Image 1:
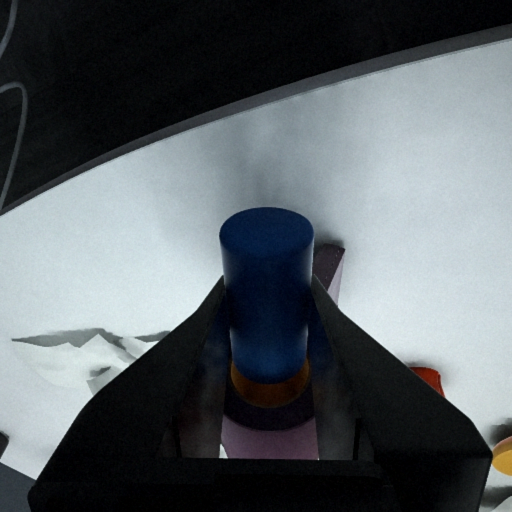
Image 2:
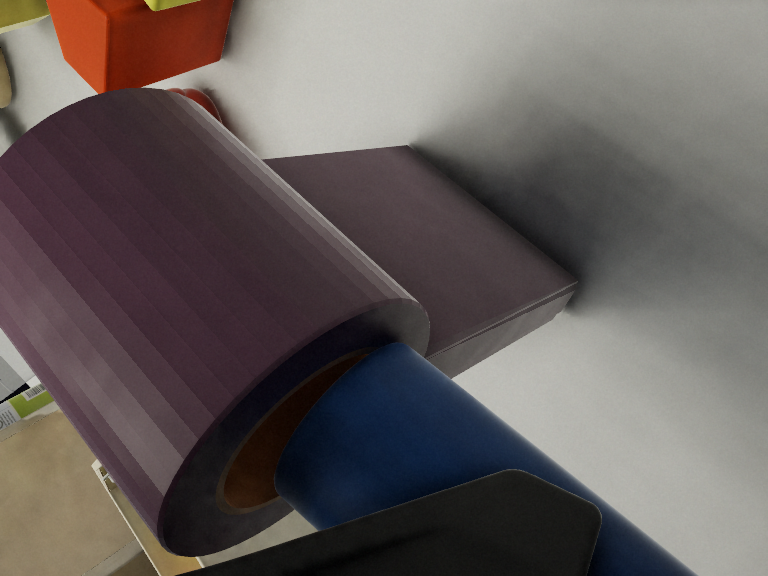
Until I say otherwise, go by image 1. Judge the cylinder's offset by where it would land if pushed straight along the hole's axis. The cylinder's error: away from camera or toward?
Away from the camera.
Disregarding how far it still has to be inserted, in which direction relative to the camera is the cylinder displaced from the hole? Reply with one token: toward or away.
away
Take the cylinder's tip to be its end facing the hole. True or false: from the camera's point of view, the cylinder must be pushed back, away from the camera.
False
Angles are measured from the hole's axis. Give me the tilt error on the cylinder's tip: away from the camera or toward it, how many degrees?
Toward the camera, 5°
